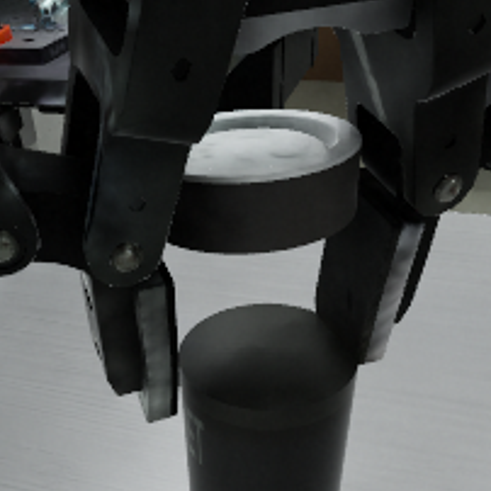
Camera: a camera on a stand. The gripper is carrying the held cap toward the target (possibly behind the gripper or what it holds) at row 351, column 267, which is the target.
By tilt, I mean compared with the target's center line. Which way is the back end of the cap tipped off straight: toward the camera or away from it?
The back end is tipped away from the camera.
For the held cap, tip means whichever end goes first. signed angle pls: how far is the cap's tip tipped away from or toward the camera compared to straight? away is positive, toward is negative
-3.3°
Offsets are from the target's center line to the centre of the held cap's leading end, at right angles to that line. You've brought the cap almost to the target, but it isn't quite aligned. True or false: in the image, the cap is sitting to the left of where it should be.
True
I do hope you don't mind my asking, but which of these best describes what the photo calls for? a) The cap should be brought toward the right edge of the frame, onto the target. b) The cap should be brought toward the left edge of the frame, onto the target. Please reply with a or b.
a
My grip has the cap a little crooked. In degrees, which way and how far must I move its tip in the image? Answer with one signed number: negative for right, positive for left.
1.8°
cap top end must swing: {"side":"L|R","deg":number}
{"side":"R","deg":1.8}
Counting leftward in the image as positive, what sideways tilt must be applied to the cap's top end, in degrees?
-1.8°
